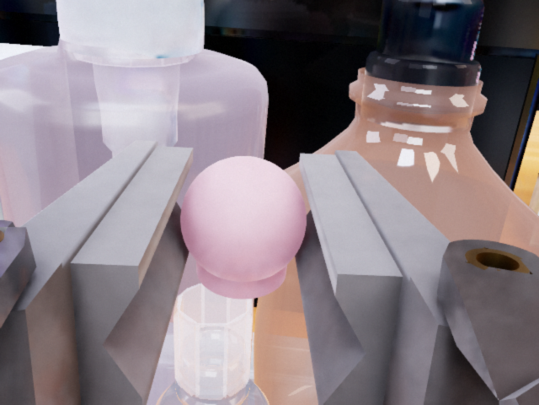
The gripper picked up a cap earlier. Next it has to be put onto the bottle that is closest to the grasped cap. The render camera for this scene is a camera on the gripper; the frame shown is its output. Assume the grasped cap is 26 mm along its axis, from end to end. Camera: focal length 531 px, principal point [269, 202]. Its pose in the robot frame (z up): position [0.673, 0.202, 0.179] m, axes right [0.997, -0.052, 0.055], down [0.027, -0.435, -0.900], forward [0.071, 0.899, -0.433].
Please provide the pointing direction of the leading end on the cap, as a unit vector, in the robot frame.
[0.00, 0.09, -1.00]

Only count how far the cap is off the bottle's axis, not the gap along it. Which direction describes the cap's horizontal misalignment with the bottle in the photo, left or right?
Right

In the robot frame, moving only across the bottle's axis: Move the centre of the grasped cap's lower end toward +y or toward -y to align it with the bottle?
+y

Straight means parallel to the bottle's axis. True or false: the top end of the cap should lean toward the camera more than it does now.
False

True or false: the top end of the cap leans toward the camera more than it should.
True

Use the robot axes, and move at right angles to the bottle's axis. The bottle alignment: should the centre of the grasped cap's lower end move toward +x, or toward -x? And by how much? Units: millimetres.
-x, 5.8 mm

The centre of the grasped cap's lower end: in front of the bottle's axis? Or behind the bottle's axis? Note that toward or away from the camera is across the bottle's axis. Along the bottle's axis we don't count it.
In front

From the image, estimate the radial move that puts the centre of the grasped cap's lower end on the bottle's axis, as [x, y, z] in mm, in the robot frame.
[-5.8, 2.8, 0.0]

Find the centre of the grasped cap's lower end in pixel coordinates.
[241, 270]

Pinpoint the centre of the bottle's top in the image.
[214, 302]

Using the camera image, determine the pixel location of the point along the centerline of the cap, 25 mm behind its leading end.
[246, 166]

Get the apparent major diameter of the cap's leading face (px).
90 px

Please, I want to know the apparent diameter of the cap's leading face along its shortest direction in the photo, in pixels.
56 px

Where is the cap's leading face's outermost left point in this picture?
[196, 269]

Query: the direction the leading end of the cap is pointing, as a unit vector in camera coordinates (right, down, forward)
[-0.06, 0.86, 0.51]

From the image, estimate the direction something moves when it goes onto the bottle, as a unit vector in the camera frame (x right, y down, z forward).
[-0.06, 0.90, 0.43]

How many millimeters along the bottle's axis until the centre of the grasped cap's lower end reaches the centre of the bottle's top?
10.7 mm

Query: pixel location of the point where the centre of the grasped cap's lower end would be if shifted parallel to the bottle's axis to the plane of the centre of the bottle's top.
[239, 310]

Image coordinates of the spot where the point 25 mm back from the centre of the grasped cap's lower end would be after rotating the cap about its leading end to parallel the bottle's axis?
[245, 161]
